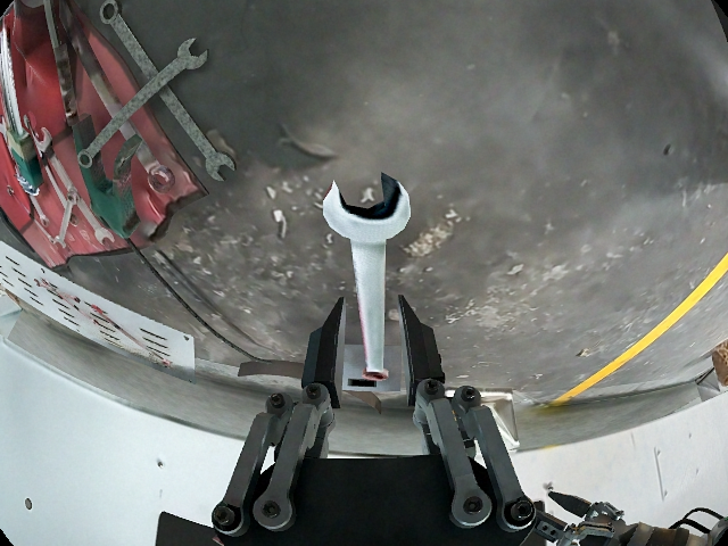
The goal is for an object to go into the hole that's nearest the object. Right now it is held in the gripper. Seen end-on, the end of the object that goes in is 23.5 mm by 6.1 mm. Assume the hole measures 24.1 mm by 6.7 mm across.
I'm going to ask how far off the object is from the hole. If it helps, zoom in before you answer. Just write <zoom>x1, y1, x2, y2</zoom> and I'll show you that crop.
<zoom>320, 300, 440, 420</zoom>
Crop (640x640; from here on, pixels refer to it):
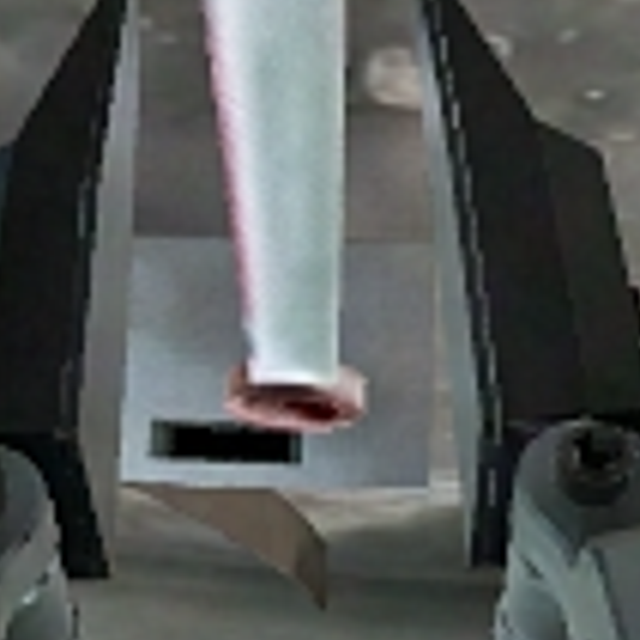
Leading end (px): (296, 414)
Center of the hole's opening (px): (224, 442)
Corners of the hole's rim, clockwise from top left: (160, 421), (290, 426), (289, 462), (159, 457)
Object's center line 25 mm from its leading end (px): (293, 371)
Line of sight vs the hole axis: 6°
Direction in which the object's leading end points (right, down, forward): [0.05, 0.59, 0.81]
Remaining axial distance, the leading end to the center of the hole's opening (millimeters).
Hard to tell from nearly end-on: about 0 to 17 mm. A side view would help.
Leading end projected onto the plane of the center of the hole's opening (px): (299, 417)
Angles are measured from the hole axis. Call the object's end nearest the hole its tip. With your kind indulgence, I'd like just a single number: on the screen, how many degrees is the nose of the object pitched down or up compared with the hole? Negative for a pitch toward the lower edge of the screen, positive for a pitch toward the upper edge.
-13°
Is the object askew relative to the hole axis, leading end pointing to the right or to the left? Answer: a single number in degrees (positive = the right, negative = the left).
-2
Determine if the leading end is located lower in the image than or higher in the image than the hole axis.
Higher
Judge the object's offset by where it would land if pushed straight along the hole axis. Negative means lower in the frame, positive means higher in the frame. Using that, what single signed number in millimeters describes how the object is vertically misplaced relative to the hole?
+4.5 mm
